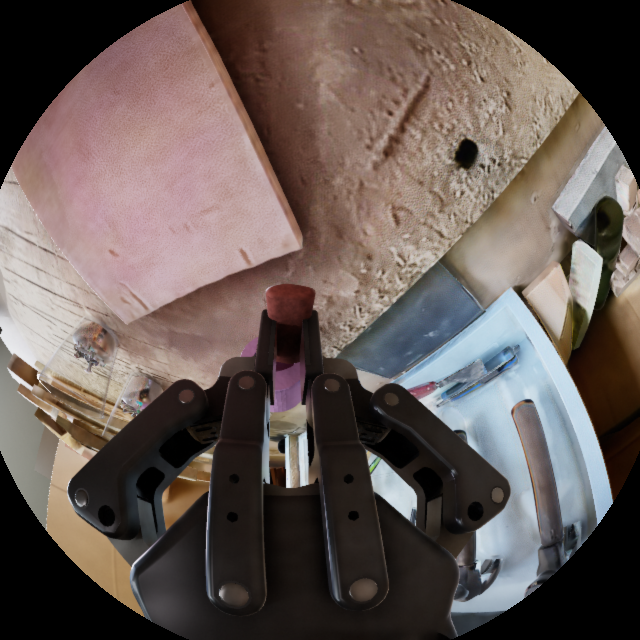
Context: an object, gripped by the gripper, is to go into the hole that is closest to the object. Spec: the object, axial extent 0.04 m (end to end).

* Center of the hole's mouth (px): [273, 359]
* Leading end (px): [288, 355]
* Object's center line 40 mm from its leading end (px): [290, 290]
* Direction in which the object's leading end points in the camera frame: [-0.12, 0.75, 0.65]
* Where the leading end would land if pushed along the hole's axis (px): [288, 365]

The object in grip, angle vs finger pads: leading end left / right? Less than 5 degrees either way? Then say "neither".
neither

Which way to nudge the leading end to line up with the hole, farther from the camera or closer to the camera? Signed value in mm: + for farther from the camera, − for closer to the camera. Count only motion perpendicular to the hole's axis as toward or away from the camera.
4

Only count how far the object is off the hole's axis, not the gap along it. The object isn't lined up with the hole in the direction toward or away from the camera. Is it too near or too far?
Too near

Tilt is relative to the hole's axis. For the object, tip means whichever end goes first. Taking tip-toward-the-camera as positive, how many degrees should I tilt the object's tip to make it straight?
-5 degrees

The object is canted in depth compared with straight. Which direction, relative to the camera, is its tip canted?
Toward the camera

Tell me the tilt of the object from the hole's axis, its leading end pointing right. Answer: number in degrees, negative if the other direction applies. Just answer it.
-2

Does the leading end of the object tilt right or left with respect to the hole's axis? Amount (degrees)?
Left, 2 degrees
